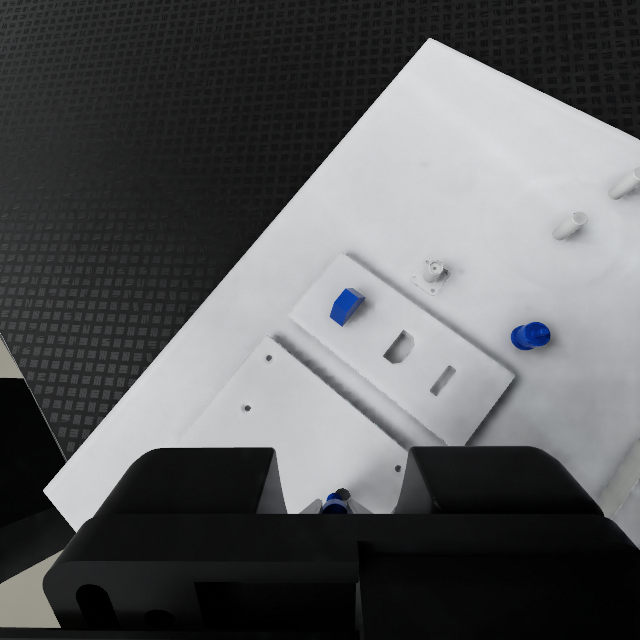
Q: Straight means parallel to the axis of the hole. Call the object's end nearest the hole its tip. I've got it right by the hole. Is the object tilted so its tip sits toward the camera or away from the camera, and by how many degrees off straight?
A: Tip away from the camera, 4°
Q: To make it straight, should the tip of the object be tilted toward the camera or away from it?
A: The tip should be tilted 4° toward the camera.
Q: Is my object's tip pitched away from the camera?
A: Yes.
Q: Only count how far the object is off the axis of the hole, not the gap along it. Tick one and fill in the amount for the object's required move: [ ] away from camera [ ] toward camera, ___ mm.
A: Toward camera, 1 mm
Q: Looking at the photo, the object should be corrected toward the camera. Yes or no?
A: Yes
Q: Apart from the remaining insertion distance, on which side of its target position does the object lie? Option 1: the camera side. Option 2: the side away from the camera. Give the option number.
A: 2
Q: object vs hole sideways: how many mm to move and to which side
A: 4 mm, right
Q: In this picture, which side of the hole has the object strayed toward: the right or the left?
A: It has strayed toward the left.
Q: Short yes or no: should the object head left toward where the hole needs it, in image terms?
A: No
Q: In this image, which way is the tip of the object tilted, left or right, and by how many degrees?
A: Left, 5 degrees
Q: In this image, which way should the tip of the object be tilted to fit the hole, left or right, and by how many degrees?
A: Right, 5 degrees
